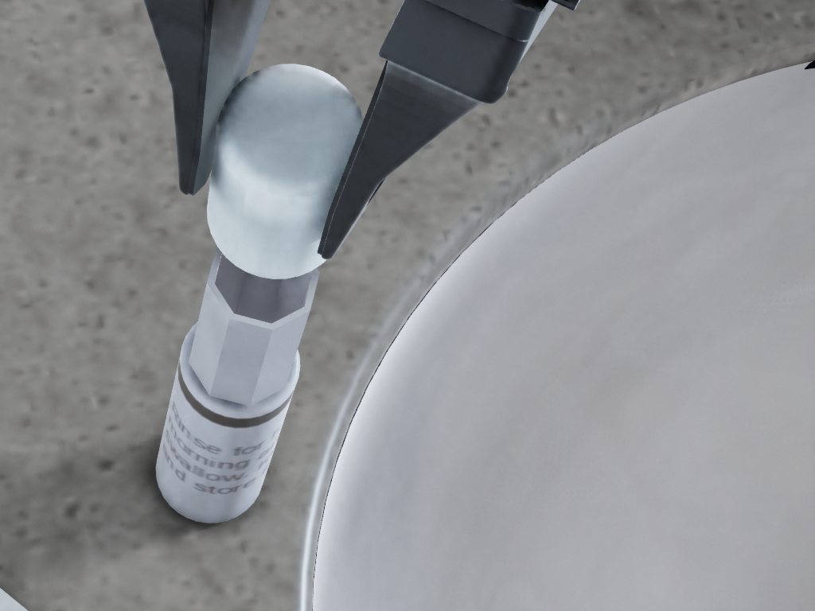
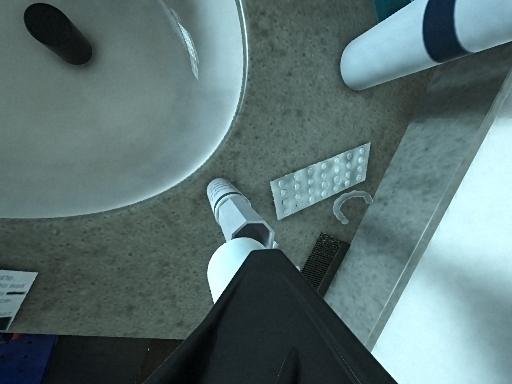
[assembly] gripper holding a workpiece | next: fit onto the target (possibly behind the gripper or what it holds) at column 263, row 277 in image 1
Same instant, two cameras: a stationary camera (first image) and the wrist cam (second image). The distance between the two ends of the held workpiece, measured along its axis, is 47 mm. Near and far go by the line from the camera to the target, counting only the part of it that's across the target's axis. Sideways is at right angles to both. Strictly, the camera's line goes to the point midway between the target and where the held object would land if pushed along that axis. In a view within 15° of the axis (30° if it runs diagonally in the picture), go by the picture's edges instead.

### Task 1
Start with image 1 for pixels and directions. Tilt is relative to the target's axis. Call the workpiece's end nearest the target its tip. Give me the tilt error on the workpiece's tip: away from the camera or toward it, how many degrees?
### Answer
Away from the camera, 4°
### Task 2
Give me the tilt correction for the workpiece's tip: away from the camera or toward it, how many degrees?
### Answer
Toward the camera, 4°
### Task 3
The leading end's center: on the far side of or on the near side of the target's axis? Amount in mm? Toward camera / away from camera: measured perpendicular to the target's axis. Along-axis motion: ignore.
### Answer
far side, 12 mm
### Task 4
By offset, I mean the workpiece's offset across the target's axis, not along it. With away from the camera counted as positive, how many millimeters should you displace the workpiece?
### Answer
-12 mm
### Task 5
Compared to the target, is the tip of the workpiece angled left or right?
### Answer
Right.
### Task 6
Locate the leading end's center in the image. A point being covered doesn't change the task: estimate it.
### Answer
[275, 218]
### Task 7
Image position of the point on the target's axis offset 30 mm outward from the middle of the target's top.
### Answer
[280, 215]
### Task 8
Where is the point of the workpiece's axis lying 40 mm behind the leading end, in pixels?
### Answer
[290, 140]
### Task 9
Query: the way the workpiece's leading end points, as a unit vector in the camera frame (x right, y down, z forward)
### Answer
[-0.12, 0.36, 0.93]
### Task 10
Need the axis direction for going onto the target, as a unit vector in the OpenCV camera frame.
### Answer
[-0.17, 0.41, 0.90]
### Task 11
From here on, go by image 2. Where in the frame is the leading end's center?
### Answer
[237, 264]
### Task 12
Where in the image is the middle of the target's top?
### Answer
[253, 241]
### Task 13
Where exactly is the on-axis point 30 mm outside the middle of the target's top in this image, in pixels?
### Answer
[278, 280]
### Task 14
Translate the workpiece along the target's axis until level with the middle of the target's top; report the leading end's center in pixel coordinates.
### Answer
[235, 259]
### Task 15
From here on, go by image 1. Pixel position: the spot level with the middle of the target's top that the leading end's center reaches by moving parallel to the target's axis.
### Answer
[273, 227]
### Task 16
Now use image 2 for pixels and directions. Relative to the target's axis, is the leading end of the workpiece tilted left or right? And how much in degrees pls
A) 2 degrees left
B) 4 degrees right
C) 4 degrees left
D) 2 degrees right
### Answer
C
